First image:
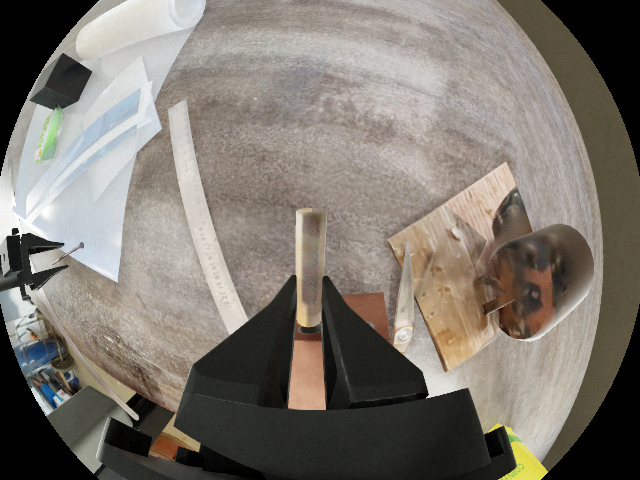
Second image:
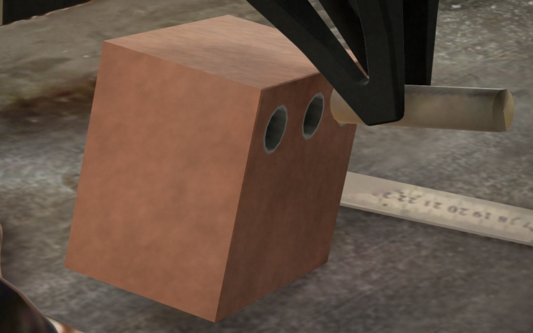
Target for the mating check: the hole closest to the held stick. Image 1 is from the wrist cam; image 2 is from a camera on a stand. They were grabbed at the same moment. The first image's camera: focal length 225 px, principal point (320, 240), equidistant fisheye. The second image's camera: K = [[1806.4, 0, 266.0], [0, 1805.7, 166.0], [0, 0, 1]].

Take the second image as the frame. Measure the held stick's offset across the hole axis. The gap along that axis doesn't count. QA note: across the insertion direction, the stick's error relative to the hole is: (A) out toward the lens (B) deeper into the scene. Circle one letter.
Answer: A

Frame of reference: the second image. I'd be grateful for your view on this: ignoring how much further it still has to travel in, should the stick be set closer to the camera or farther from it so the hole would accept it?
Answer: farther

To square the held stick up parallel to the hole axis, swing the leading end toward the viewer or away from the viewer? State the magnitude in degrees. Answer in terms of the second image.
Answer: Toward, 15.9°

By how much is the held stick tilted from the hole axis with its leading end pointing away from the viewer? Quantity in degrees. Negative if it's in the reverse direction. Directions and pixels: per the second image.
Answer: 15.9

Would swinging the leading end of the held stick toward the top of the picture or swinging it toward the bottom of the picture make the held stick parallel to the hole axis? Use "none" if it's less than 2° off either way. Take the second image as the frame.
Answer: Up

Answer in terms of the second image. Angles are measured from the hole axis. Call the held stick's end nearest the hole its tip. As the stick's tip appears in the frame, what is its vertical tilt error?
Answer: Tip tilted down
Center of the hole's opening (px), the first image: (311, 328)
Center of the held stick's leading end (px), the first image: (308, 319)
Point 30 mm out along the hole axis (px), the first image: (304, 282)
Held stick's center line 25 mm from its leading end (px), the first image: (309, 282)
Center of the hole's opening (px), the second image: (313, 115)
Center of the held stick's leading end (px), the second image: (342, 102)
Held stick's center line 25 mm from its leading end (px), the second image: (404, 105)
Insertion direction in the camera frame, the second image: [-0.88, -0.29, 0.37]
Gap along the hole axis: 9.8 mm
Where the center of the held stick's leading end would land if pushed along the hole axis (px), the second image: (315, 94)
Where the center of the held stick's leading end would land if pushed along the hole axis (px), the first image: (310, 334)
